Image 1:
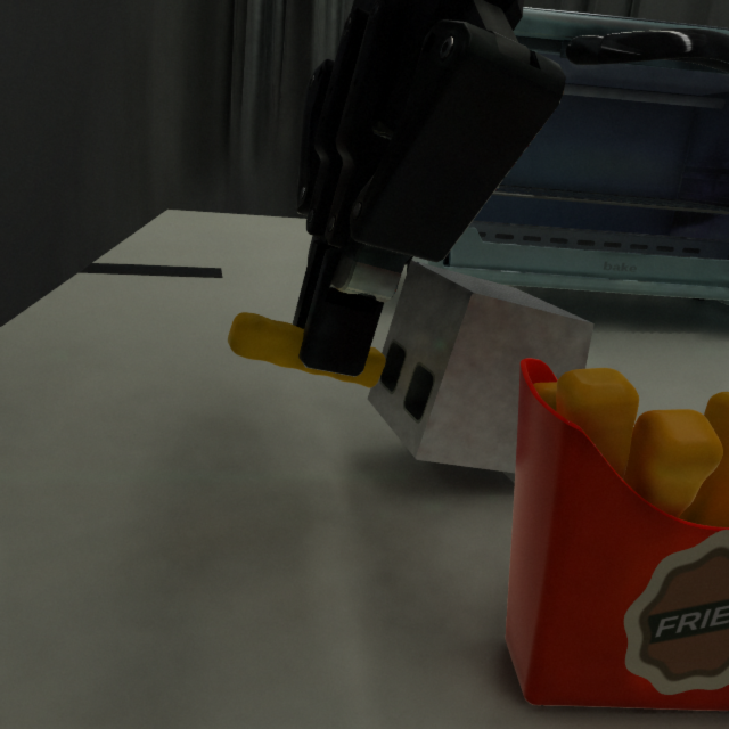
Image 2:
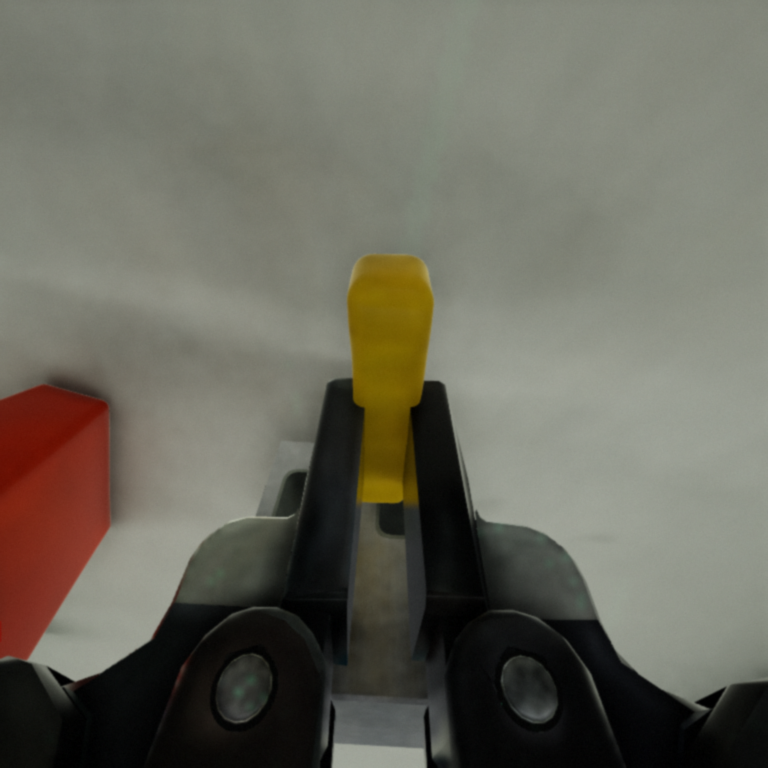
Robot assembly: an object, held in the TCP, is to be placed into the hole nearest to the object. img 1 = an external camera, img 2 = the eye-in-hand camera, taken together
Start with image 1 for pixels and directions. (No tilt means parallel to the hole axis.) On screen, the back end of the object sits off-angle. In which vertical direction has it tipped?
Up
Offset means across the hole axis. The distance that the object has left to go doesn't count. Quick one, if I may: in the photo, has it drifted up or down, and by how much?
Down, 2 mm
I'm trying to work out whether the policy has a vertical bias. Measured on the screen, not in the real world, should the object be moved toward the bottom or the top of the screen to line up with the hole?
Top
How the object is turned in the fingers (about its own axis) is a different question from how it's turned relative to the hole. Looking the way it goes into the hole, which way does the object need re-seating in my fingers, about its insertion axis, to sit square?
Counterclockwise
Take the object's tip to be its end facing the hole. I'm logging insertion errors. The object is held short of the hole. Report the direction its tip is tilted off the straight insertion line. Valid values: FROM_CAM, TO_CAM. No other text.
FROM_CAM
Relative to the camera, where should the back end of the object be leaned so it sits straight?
Away from the camera
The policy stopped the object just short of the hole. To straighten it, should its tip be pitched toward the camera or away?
Its tip should be pitched toward the camera.
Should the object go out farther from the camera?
Yes
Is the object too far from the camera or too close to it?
Too close to the camera, by 7 mm.
